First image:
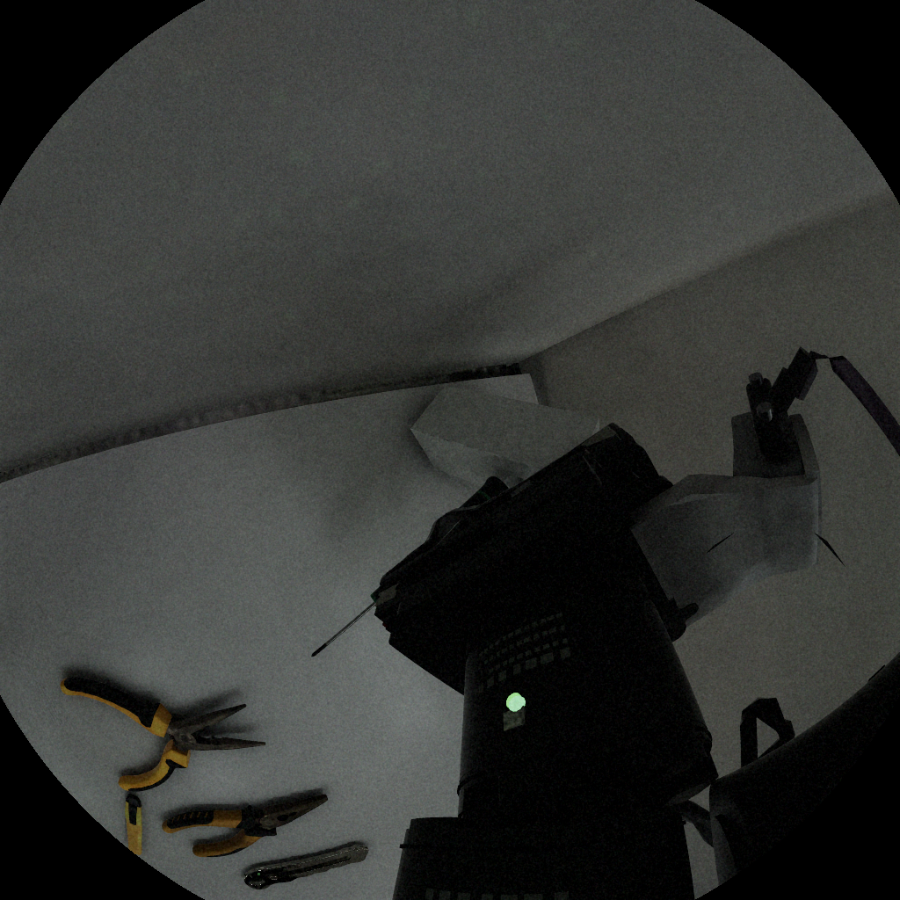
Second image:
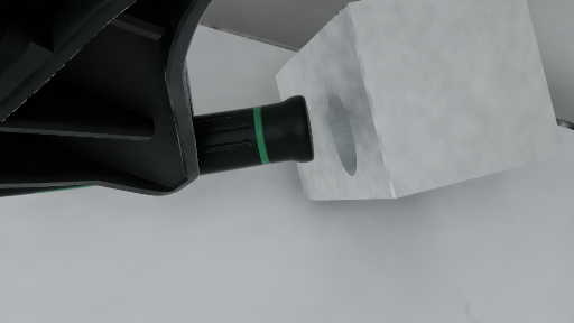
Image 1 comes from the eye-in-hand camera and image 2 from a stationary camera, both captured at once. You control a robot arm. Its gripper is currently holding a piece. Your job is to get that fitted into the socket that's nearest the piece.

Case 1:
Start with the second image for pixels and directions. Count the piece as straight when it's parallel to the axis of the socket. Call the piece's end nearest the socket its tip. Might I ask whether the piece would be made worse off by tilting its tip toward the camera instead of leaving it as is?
Yes

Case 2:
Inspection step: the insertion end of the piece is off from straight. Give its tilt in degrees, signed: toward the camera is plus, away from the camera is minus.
13°

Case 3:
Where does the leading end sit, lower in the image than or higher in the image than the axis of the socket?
higher

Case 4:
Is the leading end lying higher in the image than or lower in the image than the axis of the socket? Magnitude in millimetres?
higher, 4 mm

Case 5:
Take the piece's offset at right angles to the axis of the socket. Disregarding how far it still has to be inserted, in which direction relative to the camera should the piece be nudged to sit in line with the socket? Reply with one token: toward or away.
toward

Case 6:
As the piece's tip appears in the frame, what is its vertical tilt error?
Tip tilted down
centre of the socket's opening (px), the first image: [522, 487]
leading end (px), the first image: [501, 486]
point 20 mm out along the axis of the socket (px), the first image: [506, 515]
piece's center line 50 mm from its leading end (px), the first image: [440, 544]
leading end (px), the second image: [310, 127]
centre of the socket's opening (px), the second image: [342, 134]
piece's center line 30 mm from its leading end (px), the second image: [202, 144]
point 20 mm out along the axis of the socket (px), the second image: [268, 152]
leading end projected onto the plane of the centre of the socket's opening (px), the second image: [330, 122]
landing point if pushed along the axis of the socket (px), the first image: [506, 479]

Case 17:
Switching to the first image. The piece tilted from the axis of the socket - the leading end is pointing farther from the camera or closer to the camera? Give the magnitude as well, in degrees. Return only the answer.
closer, 1 deg
